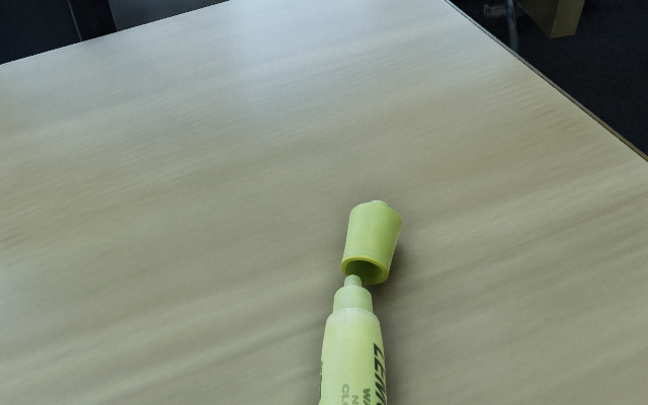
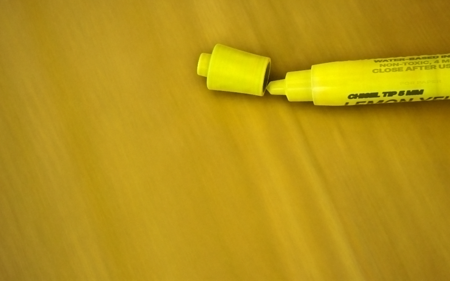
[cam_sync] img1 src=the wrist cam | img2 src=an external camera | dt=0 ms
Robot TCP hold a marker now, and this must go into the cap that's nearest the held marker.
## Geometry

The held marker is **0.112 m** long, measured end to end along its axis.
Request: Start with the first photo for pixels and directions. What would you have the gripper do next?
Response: Swing the marker's back end 10 degrees left and 11 degrees farther from the camera, pivoting on its leading end. Shift the marker 3 mm right and 3 mm closer to the camera. Then guide it straight in.
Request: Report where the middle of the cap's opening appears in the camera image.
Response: (364, 271)
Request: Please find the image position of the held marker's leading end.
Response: (352, 275)
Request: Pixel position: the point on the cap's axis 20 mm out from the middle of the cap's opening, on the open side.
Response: (351, 327)
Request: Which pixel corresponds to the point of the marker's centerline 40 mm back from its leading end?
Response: (352, 389)
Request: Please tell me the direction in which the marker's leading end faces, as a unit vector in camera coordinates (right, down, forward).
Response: [0.05, -0.64, 0.76]
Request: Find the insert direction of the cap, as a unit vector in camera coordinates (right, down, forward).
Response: [0.24, -0.75, 0.62]
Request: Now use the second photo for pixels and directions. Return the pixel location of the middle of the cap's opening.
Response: (266, 77)
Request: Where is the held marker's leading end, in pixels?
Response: (265, 88)
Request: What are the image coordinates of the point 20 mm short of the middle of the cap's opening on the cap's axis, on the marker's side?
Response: (315, 86)
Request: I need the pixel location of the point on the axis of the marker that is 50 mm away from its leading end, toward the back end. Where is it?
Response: (391, 79)
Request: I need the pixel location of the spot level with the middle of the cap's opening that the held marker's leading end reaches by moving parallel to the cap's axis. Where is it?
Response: (264, 87)
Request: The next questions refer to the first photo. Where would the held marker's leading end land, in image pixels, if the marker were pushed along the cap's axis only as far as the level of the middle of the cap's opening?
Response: (353, 273)
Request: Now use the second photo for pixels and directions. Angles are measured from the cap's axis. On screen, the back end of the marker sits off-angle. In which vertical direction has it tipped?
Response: Up
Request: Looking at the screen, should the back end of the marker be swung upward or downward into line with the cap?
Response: downward
